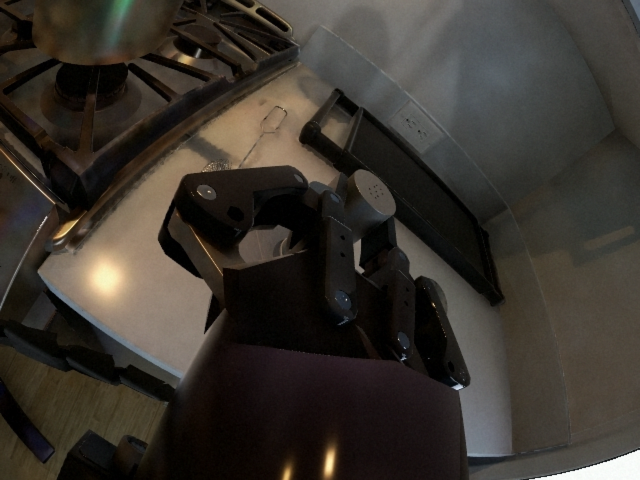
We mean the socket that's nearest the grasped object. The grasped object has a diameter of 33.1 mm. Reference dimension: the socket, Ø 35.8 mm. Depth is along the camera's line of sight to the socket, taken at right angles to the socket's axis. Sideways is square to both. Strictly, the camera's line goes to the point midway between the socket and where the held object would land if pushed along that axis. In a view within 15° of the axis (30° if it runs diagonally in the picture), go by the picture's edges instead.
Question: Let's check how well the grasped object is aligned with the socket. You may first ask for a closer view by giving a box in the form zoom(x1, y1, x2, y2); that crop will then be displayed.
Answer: zoom(240, 140, 430, 330)
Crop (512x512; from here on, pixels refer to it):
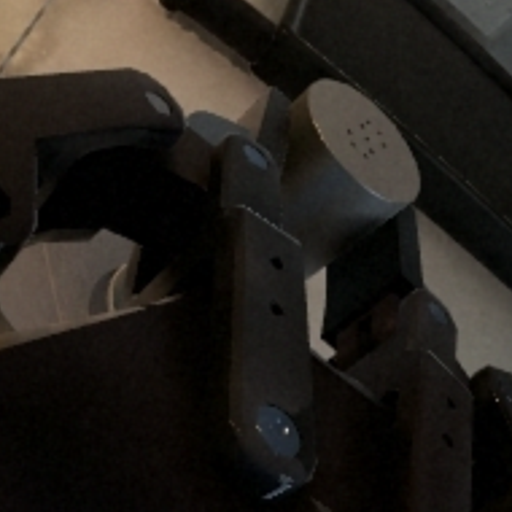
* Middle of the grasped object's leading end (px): [159, 315]
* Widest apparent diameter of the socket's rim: 131 px
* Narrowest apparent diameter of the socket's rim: 97 px
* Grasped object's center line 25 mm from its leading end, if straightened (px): [212, 270]
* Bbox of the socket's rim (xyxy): [88, 266, 201, 384]
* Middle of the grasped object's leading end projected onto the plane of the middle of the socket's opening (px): [154, 319]
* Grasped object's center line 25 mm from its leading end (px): [213, 269]
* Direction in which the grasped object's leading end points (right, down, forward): [-0.58, 0.49, 0.65]
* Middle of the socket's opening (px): [147, 324]

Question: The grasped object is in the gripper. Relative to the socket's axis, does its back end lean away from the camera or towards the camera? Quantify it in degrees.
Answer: 1° away

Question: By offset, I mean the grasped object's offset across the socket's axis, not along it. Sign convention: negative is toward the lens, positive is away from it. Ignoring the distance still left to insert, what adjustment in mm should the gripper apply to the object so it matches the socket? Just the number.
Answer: -3.2

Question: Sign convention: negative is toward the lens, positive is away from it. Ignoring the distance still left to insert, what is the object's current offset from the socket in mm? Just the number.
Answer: 3.2
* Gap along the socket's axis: 2.6 mm
